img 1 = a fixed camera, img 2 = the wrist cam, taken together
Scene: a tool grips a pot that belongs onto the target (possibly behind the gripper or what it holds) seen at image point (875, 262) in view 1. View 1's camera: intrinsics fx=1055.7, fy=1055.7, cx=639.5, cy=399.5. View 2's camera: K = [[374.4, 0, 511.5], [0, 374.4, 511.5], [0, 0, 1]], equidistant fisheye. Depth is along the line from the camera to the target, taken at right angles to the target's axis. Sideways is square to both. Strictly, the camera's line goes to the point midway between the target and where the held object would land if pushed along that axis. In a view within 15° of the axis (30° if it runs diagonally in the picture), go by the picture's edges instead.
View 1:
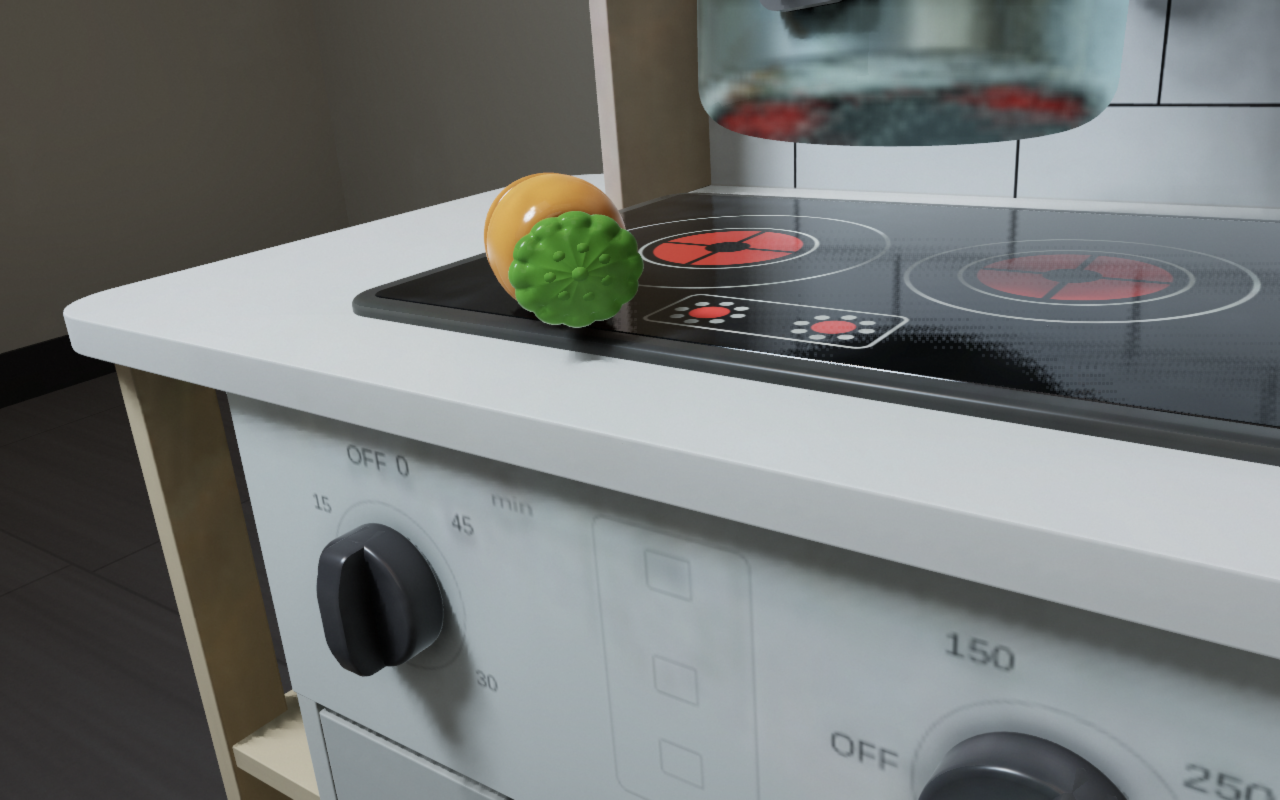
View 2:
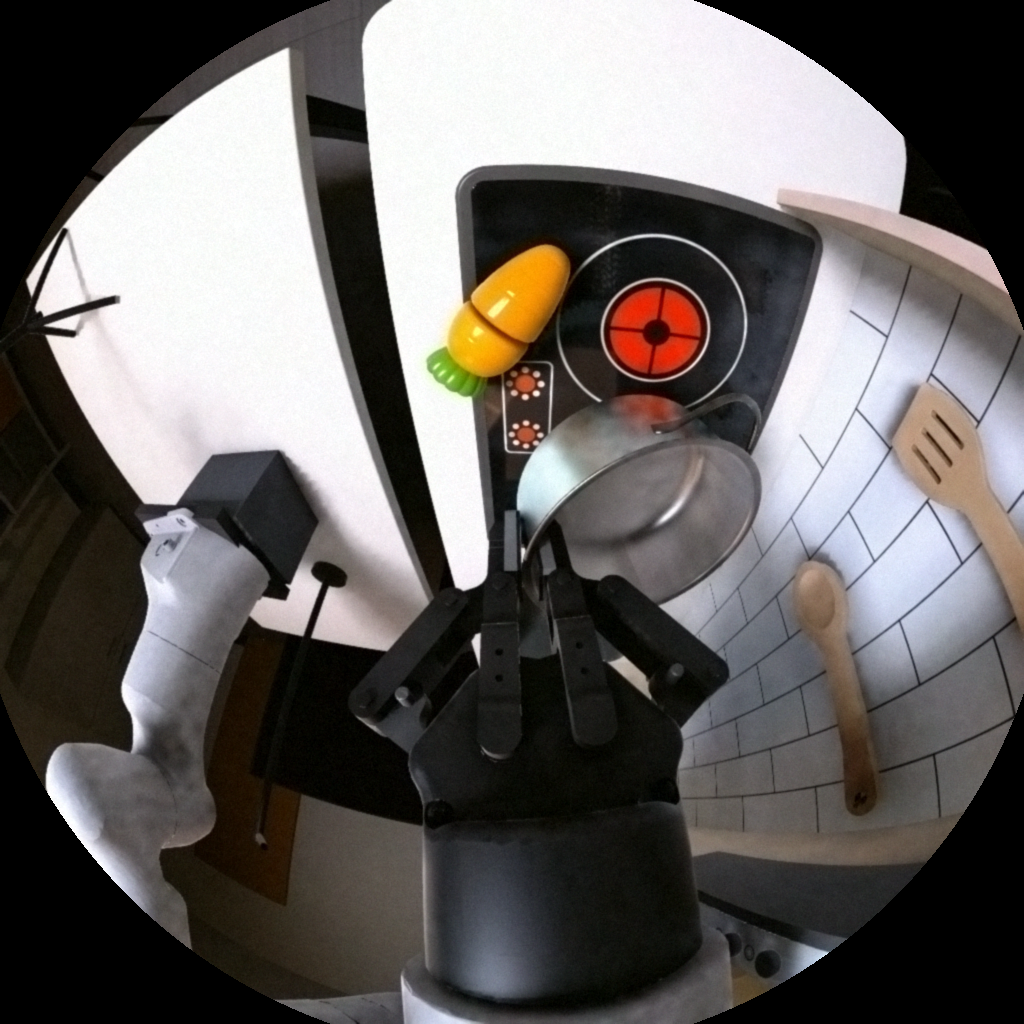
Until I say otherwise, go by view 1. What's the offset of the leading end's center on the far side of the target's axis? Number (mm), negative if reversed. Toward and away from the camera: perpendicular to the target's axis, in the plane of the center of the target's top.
-19.4
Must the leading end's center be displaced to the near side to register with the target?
no
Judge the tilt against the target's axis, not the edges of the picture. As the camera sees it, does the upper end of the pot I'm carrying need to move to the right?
No
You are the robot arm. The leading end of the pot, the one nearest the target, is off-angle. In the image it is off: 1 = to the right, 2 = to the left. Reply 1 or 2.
2
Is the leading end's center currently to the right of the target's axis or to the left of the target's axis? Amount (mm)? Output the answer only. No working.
right, 5.6 mm
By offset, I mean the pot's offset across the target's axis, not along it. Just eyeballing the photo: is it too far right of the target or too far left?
It's too far right.
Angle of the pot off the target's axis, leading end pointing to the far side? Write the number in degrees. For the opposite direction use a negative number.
-14
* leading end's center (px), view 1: (897, 128)
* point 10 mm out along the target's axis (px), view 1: (876, 230)
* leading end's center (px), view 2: (613, 478)
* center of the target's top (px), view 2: (632, 416)
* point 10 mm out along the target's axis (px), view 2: (635, 426)
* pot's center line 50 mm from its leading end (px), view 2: (651, 548)
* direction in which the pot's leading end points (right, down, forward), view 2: [-0.17, -0.69, 0.70]
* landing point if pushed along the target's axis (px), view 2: (604, 432)
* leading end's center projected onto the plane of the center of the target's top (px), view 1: (895, 278)
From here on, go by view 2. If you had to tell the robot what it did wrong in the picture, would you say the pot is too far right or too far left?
I'd say it's too far left.
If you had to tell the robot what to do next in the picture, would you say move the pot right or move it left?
I'd say move it right.
